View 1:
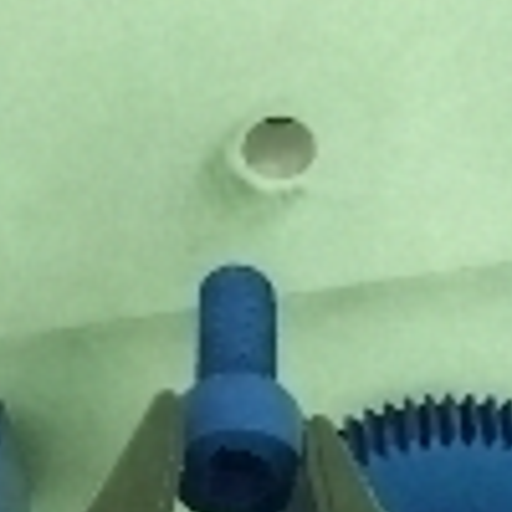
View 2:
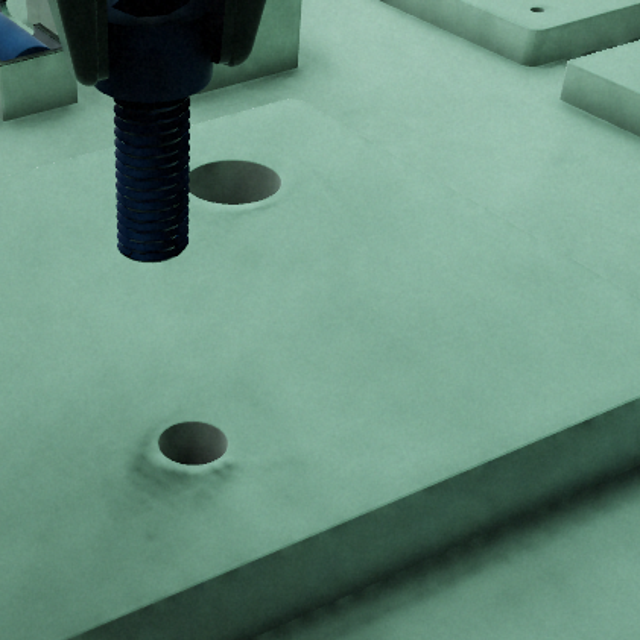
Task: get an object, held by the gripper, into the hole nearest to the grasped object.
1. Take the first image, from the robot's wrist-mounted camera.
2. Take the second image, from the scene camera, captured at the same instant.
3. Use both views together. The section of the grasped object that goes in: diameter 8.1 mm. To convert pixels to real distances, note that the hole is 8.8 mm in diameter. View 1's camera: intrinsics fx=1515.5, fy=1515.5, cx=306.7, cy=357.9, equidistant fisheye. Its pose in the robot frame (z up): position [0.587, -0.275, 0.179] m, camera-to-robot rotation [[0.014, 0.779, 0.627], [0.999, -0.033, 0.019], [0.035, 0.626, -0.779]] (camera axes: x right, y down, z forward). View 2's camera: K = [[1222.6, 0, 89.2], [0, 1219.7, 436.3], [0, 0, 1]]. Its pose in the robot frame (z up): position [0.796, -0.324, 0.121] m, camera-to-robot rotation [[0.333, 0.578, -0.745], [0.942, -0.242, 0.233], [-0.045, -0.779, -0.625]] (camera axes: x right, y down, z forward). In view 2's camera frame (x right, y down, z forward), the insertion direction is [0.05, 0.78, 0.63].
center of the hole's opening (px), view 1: (279, 149)
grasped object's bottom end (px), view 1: (237, 294)
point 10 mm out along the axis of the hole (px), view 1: (281, 193)
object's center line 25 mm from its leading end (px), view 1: (237, 456)
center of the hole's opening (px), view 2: (193, 442)
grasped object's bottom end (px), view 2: (152, 246)
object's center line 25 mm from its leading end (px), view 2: (151, 31)
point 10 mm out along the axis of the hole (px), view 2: (193, 380)
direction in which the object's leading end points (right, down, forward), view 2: [0.04, 0.77, 0.63]
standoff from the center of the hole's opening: 30.2 mm
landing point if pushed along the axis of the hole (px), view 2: (155, 449)
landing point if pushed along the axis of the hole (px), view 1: (237, 148)

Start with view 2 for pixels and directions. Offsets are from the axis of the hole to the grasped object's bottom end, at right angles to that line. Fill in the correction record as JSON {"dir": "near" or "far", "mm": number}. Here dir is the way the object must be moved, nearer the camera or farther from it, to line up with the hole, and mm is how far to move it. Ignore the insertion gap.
{"dir": "far", "mm": 1.6}

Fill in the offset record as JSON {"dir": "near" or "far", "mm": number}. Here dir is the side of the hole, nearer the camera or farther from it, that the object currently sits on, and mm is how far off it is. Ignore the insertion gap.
{"dir": "near", "mm": 1.6}

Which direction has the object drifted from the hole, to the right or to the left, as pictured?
It has drifted to the left.

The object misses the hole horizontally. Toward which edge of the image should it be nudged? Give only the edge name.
right

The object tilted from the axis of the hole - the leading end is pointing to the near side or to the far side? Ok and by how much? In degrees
far side, 0.6°
